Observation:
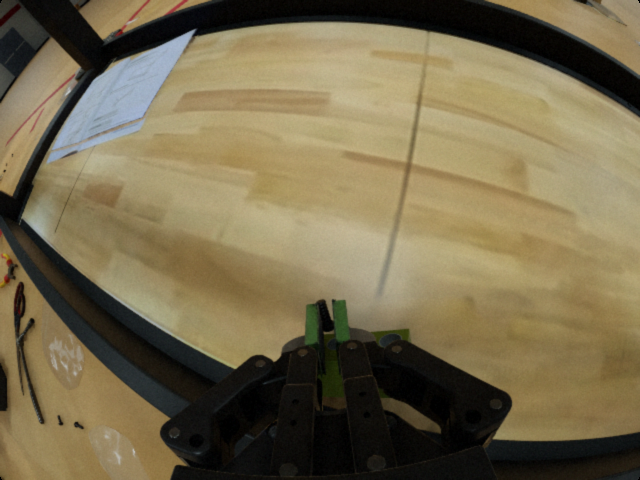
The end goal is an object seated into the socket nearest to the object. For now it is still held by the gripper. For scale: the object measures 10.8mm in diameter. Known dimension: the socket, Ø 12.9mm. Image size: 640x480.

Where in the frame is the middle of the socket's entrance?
(337, 343)
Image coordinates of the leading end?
(329, 329)
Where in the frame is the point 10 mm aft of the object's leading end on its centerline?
(324, 315)
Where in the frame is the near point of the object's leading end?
(330, 333)
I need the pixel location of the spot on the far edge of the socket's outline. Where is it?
(335, 337)
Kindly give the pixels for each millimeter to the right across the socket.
1.6
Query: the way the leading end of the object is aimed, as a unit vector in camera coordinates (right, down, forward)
[0.28, 0.95, 0.14]
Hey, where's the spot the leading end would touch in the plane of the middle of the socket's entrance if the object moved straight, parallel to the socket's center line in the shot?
(334, 343)
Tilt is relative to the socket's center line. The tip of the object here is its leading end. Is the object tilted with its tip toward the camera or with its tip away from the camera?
It's tilted 5° with its tip toward the camera.
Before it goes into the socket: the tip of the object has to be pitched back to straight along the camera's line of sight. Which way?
Away from the lens
